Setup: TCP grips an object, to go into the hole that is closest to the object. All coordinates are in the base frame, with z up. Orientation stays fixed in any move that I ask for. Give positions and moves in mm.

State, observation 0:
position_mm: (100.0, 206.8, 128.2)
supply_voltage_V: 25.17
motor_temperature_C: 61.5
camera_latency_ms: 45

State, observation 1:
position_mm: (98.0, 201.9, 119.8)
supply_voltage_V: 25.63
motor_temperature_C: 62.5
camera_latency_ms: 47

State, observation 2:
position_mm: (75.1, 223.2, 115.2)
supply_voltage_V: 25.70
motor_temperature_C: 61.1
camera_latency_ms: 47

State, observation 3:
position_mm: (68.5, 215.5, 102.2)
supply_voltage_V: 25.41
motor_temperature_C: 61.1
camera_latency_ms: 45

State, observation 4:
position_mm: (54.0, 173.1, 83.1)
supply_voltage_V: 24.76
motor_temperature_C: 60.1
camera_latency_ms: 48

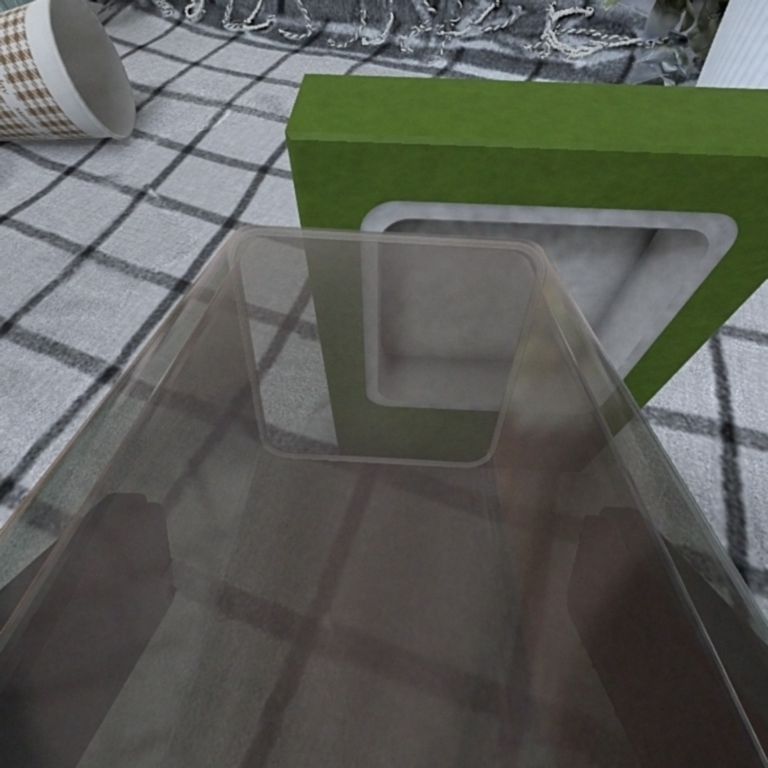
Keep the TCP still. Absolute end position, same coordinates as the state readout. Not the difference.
(54.0, 173.1, 83.1)
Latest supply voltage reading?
24.76 V
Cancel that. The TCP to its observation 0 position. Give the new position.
(100.0, 206.8, 128.2)
